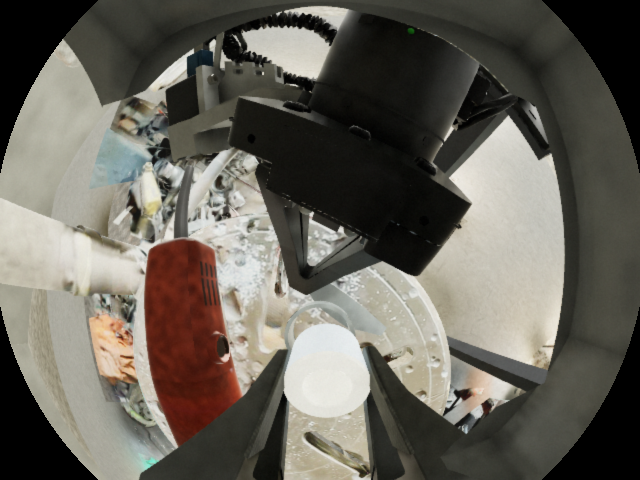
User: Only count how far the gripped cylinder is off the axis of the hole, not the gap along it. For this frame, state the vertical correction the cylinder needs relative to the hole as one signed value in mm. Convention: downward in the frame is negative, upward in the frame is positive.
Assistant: +6 mm

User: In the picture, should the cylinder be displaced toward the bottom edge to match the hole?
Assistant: No

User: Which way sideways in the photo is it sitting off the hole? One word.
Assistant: right

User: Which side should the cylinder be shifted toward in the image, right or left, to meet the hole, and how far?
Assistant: Left, 4 mm

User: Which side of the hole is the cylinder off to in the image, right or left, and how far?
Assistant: Right, 4 mm

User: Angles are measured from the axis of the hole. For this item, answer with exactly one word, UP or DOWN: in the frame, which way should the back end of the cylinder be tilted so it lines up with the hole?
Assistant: UP

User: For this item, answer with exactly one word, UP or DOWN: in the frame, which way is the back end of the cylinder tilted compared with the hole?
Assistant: DOWN

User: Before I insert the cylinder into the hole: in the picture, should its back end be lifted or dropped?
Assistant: Lifted
